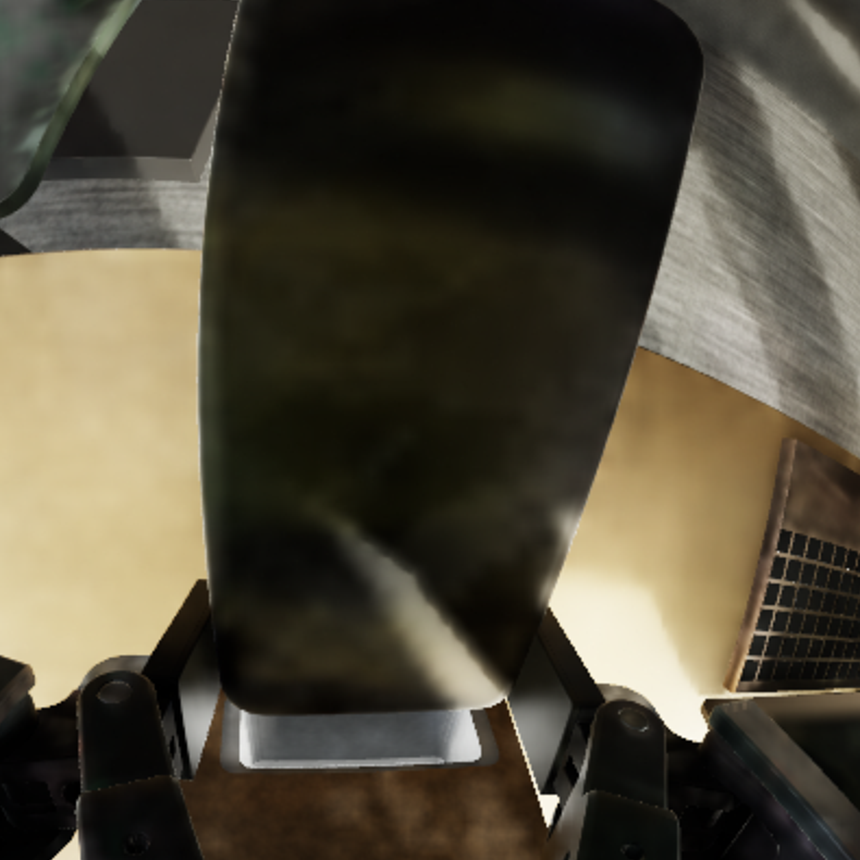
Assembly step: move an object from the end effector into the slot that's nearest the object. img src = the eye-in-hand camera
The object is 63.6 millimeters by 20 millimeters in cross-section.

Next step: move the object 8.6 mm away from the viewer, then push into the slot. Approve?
Yes. It's already straight, so go ahead.
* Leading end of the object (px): (365, 684)
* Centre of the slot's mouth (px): (360, 730)
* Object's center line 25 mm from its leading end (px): (376, 601)
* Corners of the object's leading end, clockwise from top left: (248, 654), (470, 653), (488, 713), (243, 720)
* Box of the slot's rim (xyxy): [237, 695, 484, 767]
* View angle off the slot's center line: 36°
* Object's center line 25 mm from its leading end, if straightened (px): (376, 600)
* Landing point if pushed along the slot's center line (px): (356, 755)
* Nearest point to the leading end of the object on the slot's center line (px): (369, 657)
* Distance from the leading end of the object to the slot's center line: 8.6 mm
